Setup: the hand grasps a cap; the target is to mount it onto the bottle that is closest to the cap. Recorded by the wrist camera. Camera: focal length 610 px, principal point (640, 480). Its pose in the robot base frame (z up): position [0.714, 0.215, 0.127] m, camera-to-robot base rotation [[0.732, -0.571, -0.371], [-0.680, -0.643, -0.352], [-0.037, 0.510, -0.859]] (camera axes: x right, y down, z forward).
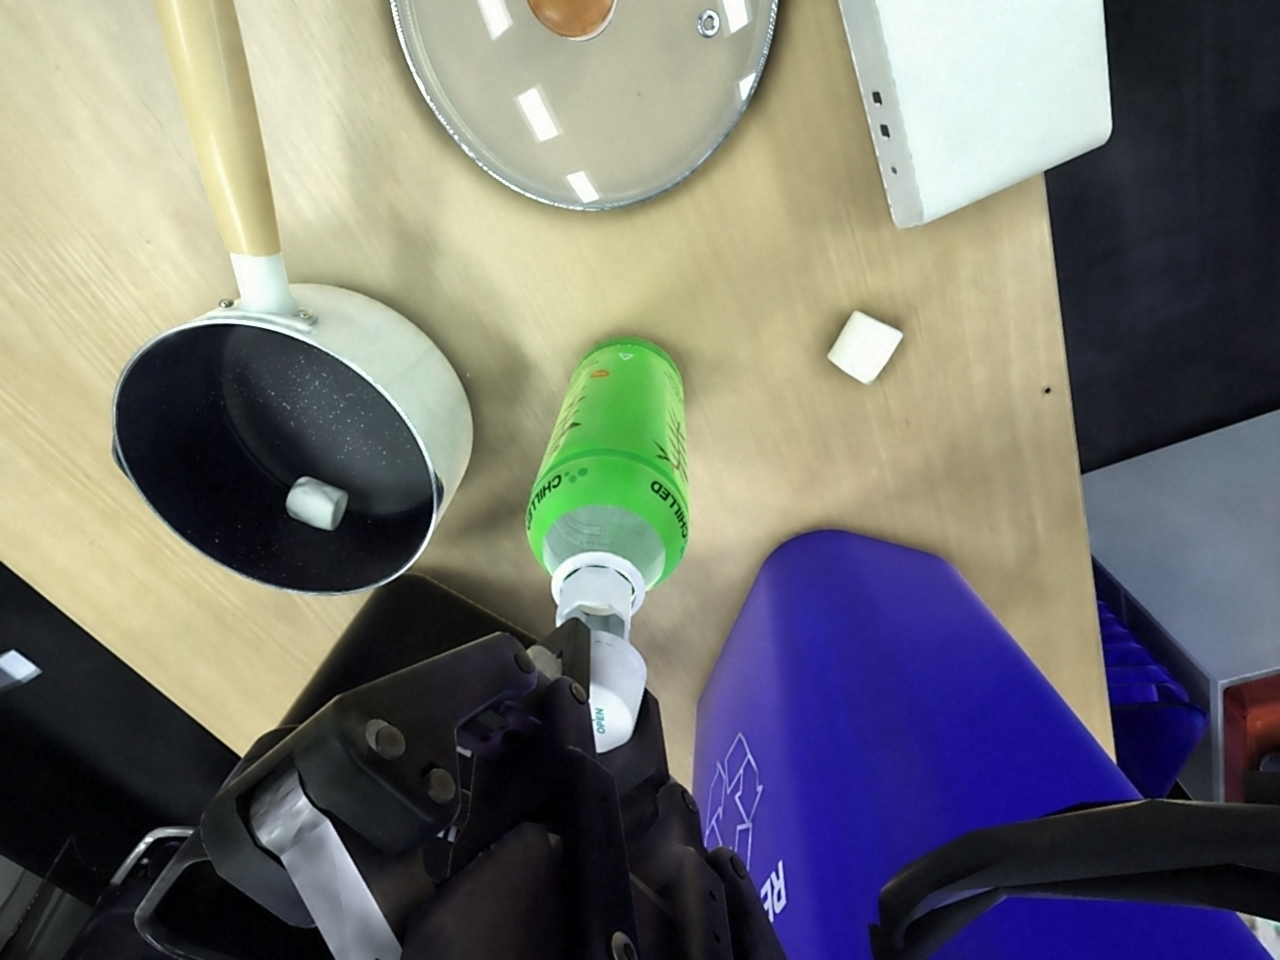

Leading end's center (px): (600, 665)
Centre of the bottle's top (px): (592, 628)
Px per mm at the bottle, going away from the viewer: 2.3
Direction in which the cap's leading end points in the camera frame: [0.19, -0.47, 0.86]
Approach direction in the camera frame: [0.04, -0.51, 0.86]
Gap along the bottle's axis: 0.82 cm
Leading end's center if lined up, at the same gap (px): (589, 648)
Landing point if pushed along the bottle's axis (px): (602, 646)
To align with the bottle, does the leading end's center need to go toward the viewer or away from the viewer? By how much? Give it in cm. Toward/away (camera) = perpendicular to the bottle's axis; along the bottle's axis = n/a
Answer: 0.72 cm toward
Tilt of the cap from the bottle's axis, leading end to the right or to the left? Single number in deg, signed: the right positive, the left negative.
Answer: 9.0
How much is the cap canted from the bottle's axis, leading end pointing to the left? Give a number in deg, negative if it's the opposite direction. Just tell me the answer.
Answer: -9.0
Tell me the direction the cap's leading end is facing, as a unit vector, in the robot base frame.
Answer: [0.09, -0.13, -0.99]
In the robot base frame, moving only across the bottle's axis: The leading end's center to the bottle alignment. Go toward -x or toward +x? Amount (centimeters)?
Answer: 0.31 cm +x
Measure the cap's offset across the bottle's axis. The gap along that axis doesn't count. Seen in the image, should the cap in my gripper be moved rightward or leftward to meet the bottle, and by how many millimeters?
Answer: Leftward, 3.9 mm
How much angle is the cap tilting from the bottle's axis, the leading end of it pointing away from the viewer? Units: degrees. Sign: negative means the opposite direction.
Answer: 0.9
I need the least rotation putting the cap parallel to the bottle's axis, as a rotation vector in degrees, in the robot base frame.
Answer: [8, 5, 0]
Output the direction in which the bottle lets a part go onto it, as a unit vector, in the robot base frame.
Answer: [0.00, 0.00, -1.00]
